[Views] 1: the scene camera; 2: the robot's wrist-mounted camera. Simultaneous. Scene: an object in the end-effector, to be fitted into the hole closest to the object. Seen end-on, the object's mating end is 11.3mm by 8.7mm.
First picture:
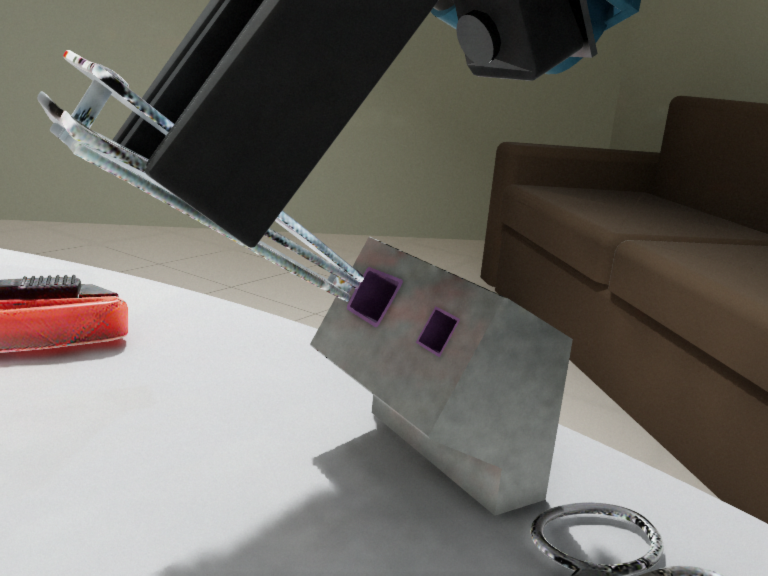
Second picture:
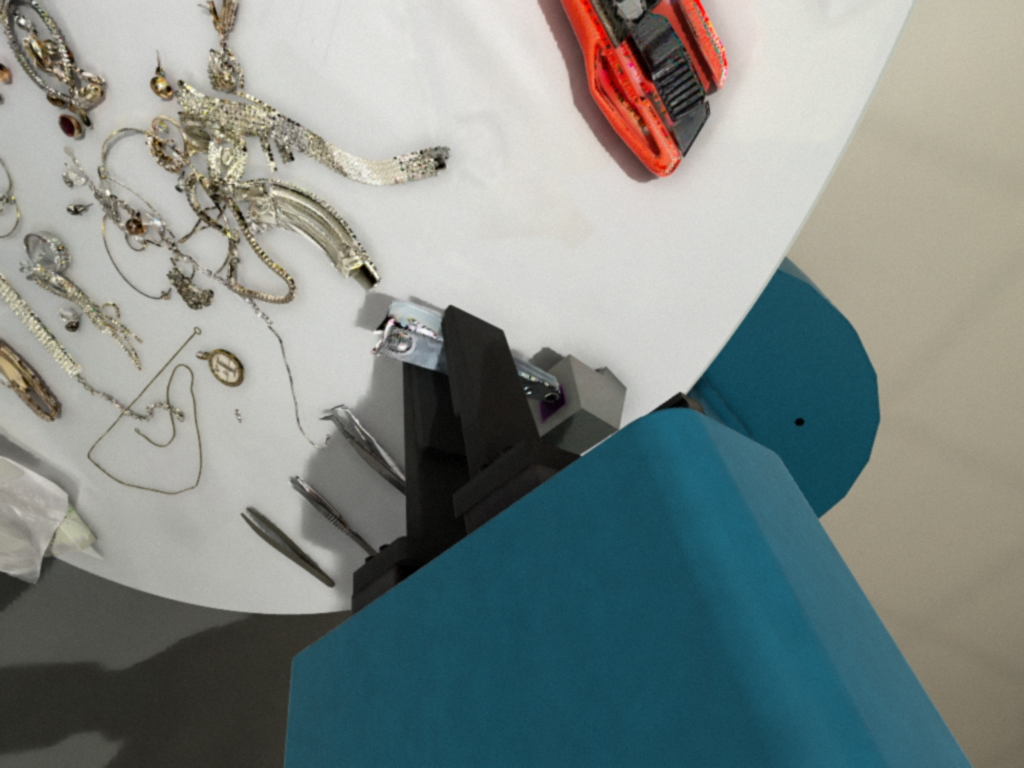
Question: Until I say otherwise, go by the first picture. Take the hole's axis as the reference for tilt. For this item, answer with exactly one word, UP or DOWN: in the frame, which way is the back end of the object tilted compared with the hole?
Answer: UP
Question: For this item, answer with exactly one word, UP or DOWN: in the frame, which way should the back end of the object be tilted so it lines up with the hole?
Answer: DOWN
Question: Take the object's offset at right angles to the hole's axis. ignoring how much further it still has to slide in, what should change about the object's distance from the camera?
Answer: make it closer
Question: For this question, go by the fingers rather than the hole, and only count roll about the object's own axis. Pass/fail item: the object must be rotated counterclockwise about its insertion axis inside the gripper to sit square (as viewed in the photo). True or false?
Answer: True
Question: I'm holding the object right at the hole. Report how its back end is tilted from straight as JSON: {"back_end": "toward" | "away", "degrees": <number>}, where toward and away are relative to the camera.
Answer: {"back_end": "toward", "degrees": 4}
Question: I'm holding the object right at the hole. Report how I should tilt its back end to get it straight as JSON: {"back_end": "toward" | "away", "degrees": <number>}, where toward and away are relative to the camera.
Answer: {"back_end": "away", "degrees": 4}
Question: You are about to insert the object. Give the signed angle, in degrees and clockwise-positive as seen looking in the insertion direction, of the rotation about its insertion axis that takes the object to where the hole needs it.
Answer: -4°
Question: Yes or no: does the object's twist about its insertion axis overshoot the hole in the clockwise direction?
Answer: Yes
